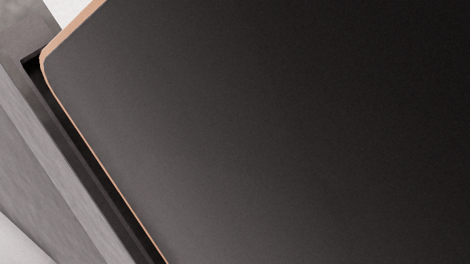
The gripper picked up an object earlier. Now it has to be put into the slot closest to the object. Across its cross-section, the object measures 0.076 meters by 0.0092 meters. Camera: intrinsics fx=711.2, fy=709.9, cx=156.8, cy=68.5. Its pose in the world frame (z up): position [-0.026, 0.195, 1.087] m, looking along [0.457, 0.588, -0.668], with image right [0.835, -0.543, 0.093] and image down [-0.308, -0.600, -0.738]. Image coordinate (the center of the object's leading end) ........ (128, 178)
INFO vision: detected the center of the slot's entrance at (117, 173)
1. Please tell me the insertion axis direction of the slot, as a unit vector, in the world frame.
[0.00, 0.58, -0.81]

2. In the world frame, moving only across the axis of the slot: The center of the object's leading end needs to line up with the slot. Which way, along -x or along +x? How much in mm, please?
+x, 0.9 mm

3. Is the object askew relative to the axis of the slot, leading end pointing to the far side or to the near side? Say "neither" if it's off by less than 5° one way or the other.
neither

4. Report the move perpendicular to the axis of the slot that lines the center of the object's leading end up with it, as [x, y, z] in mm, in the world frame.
[0.9, 1.6, 1.1]

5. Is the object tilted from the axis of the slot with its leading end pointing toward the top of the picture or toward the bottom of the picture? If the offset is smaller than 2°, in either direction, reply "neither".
neither

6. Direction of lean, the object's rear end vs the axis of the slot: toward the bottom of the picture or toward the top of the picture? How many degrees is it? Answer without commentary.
down, 1°

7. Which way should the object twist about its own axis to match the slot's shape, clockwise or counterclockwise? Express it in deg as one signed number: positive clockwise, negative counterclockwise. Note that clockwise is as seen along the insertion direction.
0

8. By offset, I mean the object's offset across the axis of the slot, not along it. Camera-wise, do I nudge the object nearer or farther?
farther

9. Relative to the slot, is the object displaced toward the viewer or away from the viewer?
Toward the viewer
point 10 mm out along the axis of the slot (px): (131, 168)
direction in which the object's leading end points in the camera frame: [-0.41, 0.24, 0.88]
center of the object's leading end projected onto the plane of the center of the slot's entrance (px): (117, 181)
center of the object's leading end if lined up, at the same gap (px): (128, 169)
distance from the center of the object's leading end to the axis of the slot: 2.1 mm
